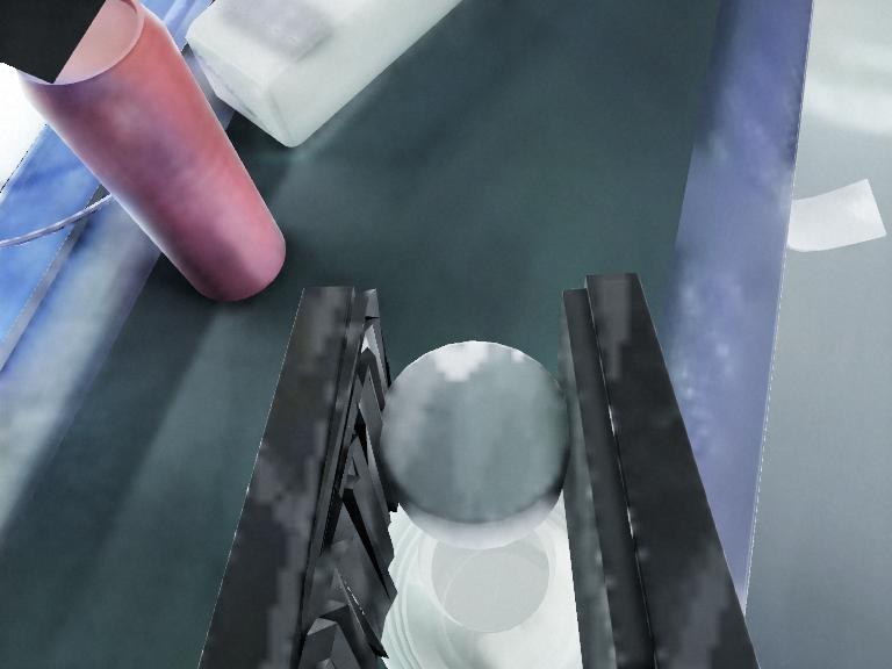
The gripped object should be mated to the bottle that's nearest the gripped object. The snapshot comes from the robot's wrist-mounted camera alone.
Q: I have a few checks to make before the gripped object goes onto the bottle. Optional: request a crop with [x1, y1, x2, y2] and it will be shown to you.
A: [190, 239, 620, 669]
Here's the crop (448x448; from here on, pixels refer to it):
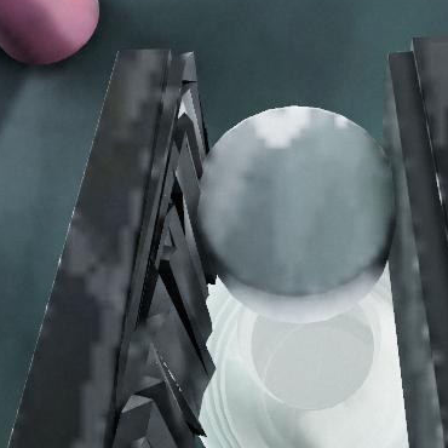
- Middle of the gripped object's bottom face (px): (299, 232)
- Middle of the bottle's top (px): (308, 329)
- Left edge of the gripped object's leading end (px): (208, 234)
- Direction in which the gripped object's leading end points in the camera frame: [0.08, 0.51, 0.86]

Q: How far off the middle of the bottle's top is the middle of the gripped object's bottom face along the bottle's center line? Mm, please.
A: Hard to tell when looking along the axis: about 8 to 21 mm. A side view would help.
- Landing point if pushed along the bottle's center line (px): (303, 257)
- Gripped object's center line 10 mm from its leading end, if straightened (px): (295, 213)

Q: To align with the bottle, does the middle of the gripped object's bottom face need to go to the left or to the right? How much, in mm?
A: Right, 0.5 mm

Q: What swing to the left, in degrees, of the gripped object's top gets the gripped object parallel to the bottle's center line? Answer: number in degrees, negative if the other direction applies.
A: 0

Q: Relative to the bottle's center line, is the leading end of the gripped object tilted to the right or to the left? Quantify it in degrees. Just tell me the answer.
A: 0°

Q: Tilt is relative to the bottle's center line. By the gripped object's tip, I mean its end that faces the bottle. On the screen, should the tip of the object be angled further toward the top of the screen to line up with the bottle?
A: Yes

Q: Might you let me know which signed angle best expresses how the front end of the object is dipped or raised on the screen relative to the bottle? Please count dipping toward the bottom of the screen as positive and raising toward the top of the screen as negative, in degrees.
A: +7°

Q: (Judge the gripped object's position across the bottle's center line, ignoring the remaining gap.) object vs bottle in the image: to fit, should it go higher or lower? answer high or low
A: low

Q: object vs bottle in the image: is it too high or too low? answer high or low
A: high
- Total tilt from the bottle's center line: 7°
